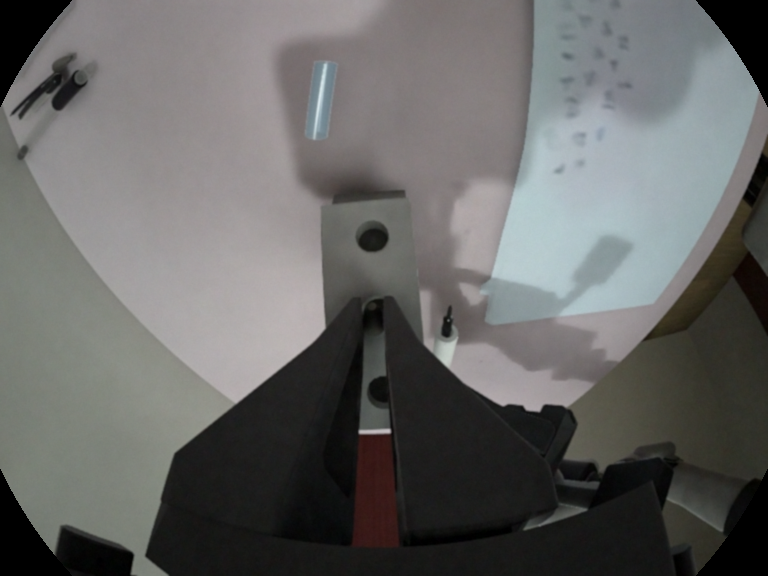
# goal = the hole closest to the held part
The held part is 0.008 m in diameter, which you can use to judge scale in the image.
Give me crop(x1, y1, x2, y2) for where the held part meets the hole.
crop(340, 270, 440, 370)
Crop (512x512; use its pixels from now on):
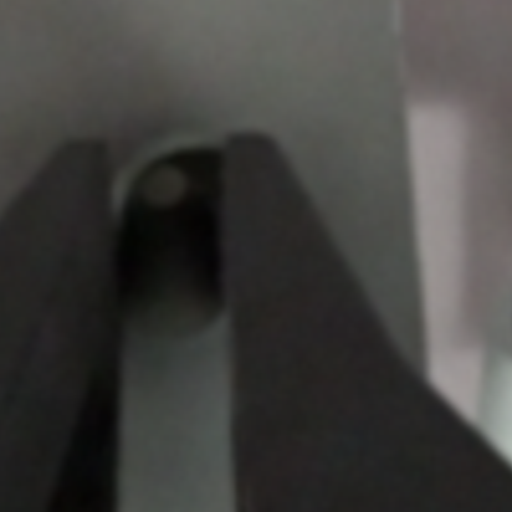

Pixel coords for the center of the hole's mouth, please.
[193, 222]

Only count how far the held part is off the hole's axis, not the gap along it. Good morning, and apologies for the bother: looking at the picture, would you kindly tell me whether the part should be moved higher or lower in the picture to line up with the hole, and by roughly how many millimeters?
Higher, by 4.8 mm

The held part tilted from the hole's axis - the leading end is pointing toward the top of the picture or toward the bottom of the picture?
Down

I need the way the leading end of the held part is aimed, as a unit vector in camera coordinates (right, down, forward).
[0.01, 0.51, 0.86]

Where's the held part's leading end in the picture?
[173, 289]

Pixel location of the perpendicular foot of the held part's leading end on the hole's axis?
[192, 221]

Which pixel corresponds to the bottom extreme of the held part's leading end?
[172, 342]

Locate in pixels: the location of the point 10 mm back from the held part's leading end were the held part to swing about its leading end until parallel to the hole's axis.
[163, 289]

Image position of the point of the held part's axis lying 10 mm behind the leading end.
[166, 228]

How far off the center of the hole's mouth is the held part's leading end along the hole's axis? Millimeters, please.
Unclear from nearly end-on: probably 0 to 11 mm. A look from the side would settle it.

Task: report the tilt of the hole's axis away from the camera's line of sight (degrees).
4

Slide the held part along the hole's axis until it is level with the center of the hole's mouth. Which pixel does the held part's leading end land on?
[174, 289]

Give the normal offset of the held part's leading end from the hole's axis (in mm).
5.0
